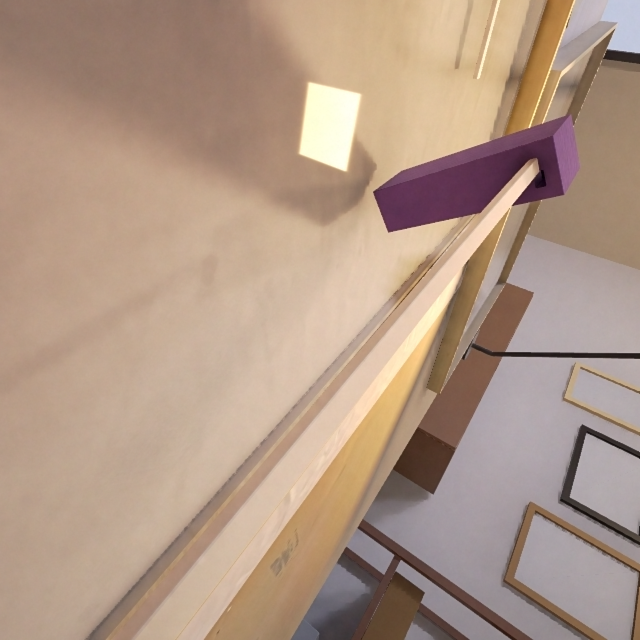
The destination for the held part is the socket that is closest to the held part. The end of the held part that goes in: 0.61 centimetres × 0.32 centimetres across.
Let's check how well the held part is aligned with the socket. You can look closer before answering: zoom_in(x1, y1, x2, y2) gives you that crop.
zoom_in(490, 120, 590, 220)
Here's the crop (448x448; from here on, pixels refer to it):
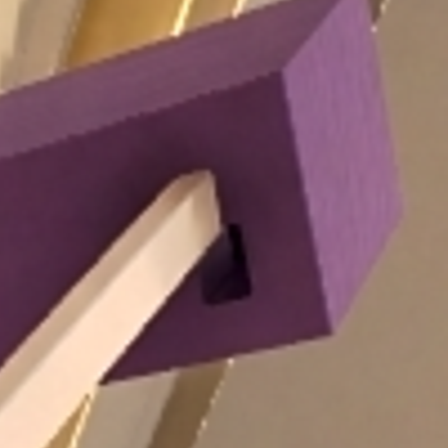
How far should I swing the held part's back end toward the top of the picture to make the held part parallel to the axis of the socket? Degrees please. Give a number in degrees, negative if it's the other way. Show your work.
Leading end at x=197, y=205
50 mm back along its center line: x=30, y=411
If it were straight, that would be at x=28, y=418
The difference has a component of 8.1 px toward the top of the picture
At about 12.54 px/mm, that's 8.1 / 12.54 = 0.6 mm
Its back end leans asin(0.6 / 50) = 1° that way, so its leading end points toward the bottom of the picture
So: -1
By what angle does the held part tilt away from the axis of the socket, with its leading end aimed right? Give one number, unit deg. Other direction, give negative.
0
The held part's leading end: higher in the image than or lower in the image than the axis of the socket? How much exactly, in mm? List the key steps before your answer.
Leading end at x=197, y=205, socket at x=221, y=265
Gap along the axis ≈ 1.4 mm
Pushed straight in, it lands at x=201, y=200
Its miss has a component of 59.4 px toward the top of the picture
Scale that way ≈ 11.11 px/mm
Offset = 59.4 / 11.11 = 5.3 mm
So: 5.3 mm higher
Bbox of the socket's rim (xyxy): [189, 221, 254, 307]
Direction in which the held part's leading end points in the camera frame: [0.58, -0.55, 0.61]
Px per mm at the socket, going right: 11.3
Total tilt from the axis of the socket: 1 degree
